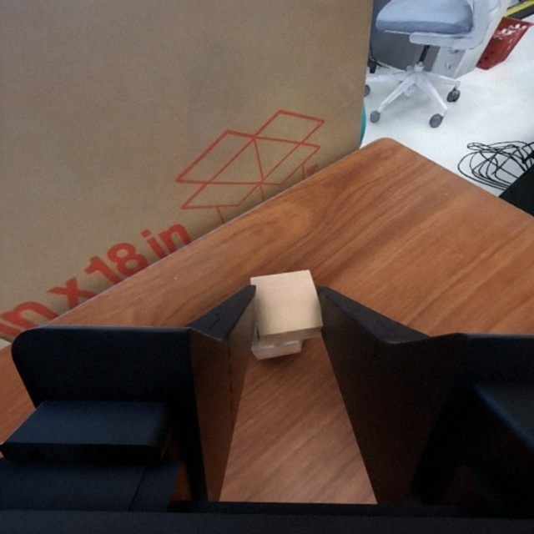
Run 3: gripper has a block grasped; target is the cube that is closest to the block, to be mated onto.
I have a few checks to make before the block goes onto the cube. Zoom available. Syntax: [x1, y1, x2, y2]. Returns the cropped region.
[220, 240, 370, 390]
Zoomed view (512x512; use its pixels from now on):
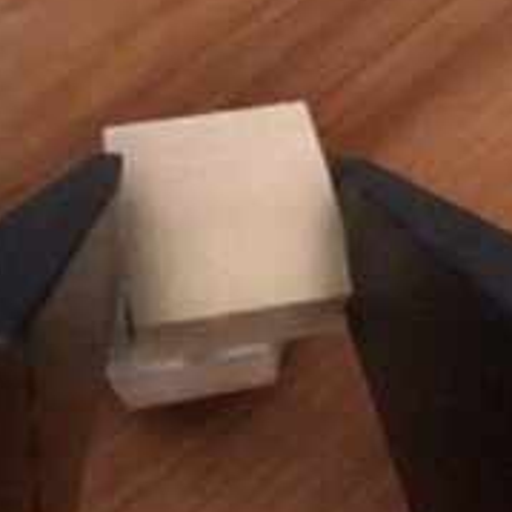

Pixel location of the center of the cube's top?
(180, 276)

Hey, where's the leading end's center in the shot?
(217, 251)

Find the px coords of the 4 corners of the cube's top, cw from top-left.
(86, 210), (247, 183), (284, 351), (105, 381)

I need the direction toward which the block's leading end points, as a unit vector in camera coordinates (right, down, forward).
[-0.02, 0.55, 0.83]

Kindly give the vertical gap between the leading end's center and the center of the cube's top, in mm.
19.3

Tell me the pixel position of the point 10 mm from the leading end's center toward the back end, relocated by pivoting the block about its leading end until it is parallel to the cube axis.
(217, 226)

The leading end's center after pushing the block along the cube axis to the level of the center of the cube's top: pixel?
(218, 289)

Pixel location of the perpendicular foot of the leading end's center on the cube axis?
(174, 237)

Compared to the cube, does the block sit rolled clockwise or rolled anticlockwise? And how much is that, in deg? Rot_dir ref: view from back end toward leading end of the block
1 degree anticlockwise

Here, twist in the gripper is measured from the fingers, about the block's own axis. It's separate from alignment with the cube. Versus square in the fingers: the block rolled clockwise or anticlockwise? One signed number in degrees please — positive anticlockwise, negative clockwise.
+10

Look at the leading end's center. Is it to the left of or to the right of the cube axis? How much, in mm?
6.1 mm right

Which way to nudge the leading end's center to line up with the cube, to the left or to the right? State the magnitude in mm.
6.1 mm left

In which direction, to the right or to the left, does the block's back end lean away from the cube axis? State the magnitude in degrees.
5 degrees right

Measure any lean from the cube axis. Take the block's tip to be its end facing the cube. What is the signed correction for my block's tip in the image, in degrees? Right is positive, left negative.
5°

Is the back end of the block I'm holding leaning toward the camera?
No.

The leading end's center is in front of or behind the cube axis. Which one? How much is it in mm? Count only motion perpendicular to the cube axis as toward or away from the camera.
2.7 mm in front

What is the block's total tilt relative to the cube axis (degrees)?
6
